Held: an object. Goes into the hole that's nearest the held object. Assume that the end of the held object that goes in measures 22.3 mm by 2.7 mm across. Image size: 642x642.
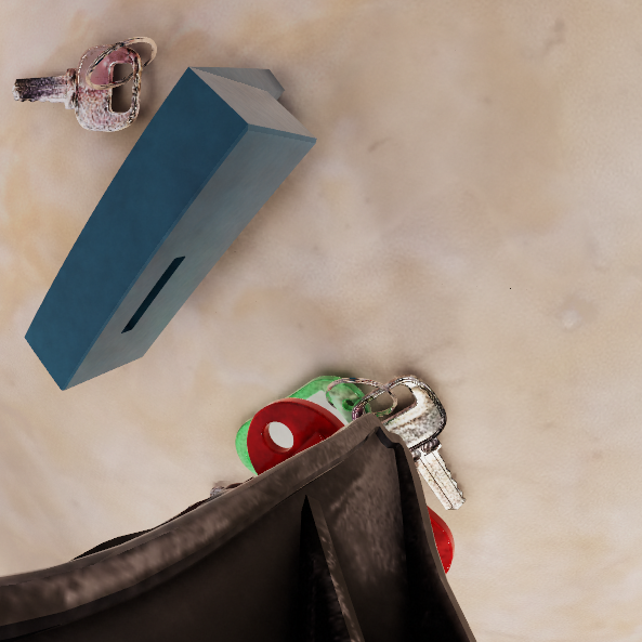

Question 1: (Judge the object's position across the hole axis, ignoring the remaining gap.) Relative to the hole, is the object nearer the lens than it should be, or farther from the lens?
Nearer
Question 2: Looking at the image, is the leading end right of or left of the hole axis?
Right
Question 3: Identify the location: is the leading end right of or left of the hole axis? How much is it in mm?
Right, 1.2 mm
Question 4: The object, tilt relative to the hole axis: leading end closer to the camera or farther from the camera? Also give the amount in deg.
Farther, 4°
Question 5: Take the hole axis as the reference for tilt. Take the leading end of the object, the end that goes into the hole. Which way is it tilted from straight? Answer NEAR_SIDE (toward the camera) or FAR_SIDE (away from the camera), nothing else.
FAR_SIDE
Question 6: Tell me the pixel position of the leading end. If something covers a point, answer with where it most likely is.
[258, 411]
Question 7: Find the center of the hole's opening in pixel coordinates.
[151, 296]
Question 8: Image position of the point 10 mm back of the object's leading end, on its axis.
[294, 448]
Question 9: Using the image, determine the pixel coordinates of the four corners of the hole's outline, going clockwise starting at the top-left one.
[174, 258], [186, 255], [132, 329], [120, 333]
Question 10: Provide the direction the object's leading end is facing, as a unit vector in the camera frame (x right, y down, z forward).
[-0.71, -0.68, 0.19]
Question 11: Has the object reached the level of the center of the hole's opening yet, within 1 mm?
No
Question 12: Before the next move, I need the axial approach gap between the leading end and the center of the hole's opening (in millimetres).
32.8 mm
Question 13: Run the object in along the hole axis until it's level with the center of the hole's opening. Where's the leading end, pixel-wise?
[153, 289]
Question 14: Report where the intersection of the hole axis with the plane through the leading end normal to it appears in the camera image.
[254, 416]
